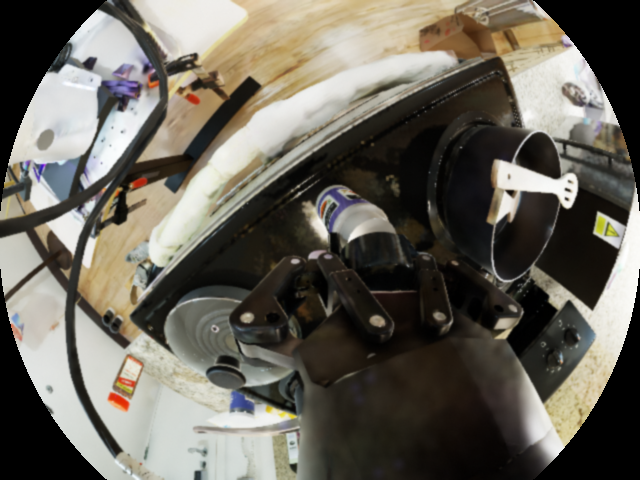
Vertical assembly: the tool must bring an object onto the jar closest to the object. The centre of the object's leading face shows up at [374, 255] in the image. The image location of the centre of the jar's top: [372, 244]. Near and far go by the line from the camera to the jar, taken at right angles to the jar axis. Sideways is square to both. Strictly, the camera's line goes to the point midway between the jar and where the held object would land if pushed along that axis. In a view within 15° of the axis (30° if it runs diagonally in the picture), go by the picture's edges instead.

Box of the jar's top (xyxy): [346, 218, 396, 268]
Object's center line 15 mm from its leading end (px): [377, 275]
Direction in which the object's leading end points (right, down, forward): [0.01, -0.76, 0.65]
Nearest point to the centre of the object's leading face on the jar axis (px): [381, 254]
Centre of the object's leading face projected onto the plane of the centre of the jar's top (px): [366, 245]
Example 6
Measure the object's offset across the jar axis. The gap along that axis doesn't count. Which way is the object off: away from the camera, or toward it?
toward
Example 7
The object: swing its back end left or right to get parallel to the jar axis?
Right
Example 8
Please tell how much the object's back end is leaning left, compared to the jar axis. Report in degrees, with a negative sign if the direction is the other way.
24.7
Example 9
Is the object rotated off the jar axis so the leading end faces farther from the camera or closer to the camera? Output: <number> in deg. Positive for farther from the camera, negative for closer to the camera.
-13.1
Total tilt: 27.8°
